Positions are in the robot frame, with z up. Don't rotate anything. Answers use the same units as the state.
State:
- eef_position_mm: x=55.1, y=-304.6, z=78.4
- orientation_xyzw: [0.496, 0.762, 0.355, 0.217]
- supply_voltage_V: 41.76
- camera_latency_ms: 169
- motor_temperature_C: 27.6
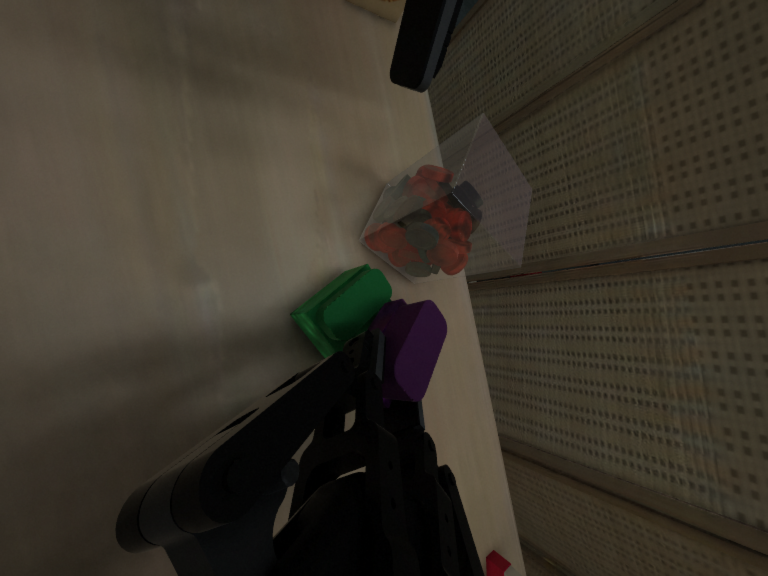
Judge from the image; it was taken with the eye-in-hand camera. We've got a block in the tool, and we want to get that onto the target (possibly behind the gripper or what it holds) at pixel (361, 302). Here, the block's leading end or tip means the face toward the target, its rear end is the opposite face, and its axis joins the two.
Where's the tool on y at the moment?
-304.6 mm
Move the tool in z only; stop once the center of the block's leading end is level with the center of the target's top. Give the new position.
x=55.1, y=-304.6, z=70.3
